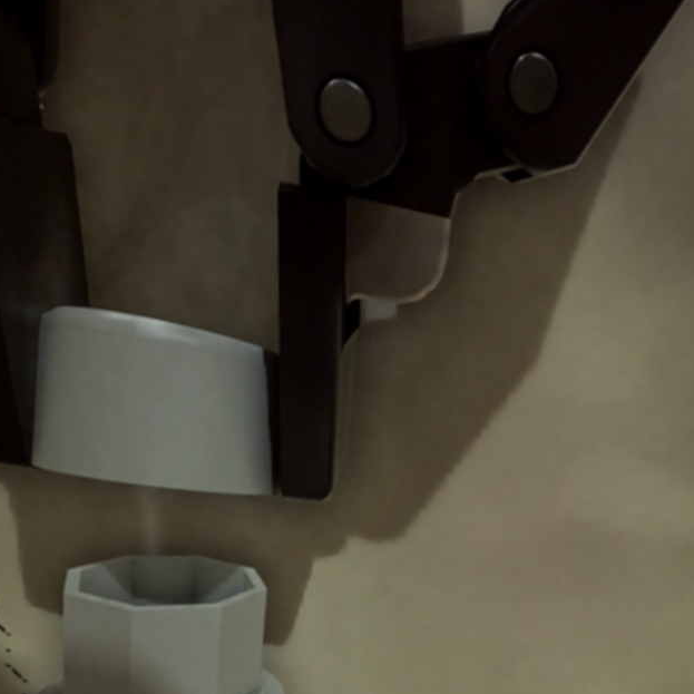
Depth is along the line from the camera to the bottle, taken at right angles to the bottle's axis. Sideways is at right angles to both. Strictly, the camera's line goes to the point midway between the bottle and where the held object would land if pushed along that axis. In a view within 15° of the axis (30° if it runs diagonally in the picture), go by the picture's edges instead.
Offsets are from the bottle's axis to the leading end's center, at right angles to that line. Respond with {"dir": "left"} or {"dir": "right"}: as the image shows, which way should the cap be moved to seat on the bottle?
{"dir": "right"}
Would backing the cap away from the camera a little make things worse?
Yes
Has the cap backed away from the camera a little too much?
Yes
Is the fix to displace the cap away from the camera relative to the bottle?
No
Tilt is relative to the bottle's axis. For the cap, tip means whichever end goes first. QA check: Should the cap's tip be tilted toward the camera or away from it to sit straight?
The tip should be tilted 5.9° away from the camera.
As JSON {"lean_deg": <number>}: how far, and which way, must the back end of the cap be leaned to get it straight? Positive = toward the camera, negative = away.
{"lean_deg": 5.9}
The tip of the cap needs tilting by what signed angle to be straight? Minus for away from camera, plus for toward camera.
-5.9°
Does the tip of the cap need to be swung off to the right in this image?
Yes.
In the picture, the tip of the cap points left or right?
left
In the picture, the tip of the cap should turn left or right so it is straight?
right
